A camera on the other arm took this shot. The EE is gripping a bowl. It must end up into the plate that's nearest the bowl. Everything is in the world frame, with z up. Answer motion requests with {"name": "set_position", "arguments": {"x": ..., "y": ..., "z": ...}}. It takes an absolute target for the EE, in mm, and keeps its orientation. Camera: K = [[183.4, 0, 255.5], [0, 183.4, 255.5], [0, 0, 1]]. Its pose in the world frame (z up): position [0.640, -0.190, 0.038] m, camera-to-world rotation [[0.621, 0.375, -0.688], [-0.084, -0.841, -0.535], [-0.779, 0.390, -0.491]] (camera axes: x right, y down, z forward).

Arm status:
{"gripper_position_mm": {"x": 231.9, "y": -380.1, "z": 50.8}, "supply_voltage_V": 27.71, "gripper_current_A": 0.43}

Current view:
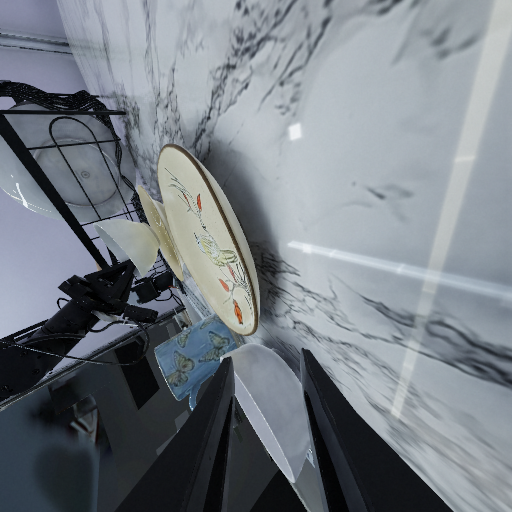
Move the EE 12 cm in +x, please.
{"name": "set_position", "arguments": {"x": 351.9, "y": -380.1, "z": 50.8}}
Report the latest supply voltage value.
27.71 V
